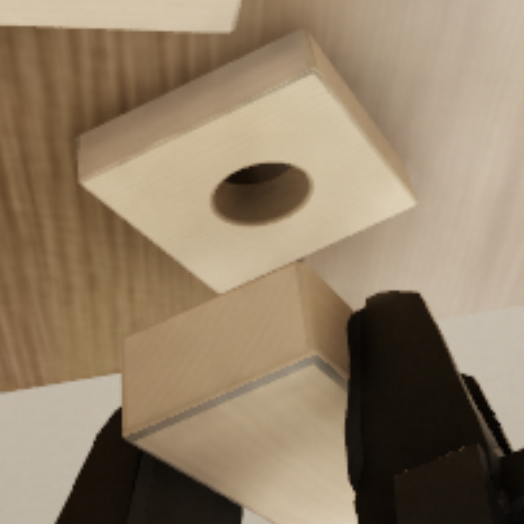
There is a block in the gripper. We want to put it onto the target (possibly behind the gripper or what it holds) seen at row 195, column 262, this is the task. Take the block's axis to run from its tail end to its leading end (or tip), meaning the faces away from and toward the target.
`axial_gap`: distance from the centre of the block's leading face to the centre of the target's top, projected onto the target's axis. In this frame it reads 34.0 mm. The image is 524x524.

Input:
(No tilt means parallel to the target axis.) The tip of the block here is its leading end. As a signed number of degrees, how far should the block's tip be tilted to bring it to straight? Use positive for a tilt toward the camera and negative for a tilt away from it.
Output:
+4°
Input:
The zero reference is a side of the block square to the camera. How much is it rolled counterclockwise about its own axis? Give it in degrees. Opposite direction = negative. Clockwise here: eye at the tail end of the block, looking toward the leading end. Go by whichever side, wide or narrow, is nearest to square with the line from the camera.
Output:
22
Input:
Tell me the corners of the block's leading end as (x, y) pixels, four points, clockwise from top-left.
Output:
(114, 335), (301, 249), (458, 414), (313, 477)
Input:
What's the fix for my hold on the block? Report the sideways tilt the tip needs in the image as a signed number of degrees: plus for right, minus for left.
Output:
-2°
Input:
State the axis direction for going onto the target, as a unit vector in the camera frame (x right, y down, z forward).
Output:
[-0.28, -0.74, 0.62]
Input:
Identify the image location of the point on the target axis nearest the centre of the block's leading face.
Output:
(300, 366)
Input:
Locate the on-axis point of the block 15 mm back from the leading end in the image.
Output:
(324, 466)
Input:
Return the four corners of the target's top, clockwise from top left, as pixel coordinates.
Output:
(73, 183), (317, 66), (421, 205), (218, 298)
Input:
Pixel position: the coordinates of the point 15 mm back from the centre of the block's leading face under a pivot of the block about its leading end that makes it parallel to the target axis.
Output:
(328, 468)
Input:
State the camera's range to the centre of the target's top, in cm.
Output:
18.6 cm
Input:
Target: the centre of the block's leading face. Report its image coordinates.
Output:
(308, 379)
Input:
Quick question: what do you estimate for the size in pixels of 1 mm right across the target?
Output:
5.8
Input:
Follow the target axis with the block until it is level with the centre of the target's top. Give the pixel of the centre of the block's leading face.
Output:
(270, 210)
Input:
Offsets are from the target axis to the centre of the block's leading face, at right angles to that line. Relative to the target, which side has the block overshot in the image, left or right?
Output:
Right
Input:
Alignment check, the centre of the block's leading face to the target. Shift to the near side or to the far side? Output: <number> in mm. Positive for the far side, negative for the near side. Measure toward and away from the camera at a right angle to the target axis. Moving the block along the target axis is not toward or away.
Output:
-5.1
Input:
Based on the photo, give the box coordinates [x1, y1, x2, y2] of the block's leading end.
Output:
[114, 249, 458, 477]
